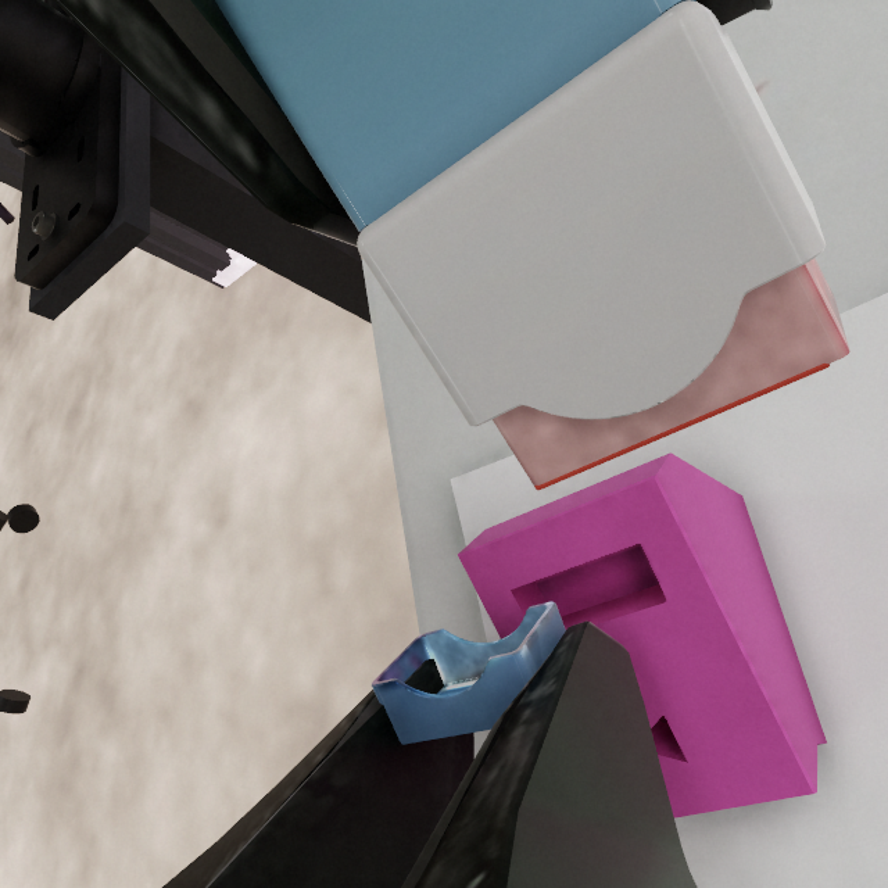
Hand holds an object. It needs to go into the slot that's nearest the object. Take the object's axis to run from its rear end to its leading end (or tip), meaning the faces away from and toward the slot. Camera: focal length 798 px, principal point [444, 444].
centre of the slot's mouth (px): [586, 595]
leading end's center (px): [497, 646]
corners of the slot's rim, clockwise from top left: [510, 589], [640, 543], [669, 601], [537, 642]
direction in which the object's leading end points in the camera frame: [0.42, -0.24, 0.88]
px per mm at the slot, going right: 6.1
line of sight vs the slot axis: 29 degrees
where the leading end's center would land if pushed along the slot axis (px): [543, 587]
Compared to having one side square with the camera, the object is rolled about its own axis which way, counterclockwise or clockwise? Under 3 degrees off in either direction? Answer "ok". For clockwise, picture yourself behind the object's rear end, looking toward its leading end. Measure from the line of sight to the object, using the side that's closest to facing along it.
clockwise
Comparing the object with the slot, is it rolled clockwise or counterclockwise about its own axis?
clockwise
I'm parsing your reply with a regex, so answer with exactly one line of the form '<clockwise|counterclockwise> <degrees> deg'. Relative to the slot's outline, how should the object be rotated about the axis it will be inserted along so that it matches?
counterclockwise 4 deg
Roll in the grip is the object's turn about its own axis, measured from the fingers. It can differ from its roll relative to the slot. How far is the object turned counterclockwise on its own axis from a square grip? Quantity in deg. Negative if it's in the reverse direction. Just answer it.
0
